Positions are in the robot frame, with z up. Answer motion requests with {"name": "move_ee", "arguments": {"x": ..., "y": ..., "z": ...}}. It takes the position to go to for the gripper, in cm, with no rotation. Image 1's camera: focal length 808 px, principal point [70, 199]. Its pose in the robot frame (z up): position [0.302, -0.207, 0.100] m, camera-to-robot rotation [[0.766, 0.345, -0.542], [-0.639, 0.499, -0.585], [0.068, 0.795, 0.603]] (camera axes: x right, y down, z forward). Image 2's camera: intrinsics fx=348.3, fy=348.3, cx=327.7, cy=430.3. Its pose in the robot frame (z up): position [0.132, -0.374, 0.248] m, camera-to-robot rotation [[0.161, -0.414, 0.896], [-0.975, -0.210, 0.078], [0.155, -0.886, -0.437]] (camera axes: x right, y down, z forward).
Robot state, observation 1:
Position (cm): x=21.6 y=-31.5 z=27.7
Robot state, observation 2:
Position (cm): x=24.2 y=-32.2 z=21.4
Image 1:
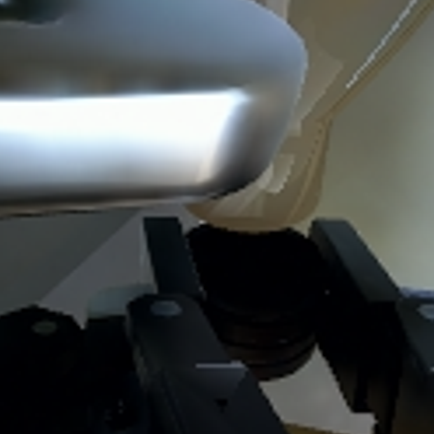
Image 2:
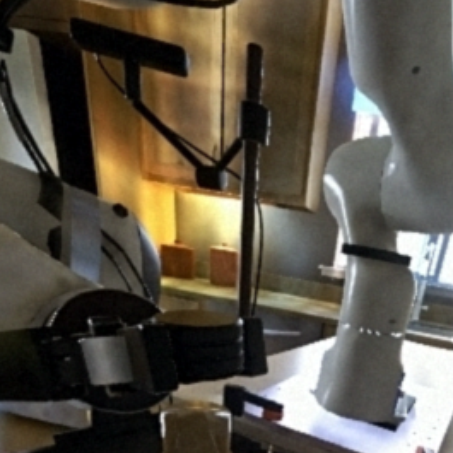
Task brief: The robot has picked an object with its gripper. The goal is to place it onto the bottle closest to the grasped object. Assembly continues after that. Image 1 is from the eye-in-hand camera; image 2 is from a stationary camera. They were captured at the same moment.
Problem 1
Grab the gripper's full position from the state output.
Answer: x=24.2 y=-32.2 z=21.4

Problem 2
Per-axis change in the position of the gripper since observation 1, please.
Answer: x=2.6 y=-0.7 z=-6.3

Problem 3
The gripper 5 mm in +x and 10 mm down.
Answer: {"name": "move_ee", "arguments": {"x": 24.7, "y": -32.2, "z": 20.4}}
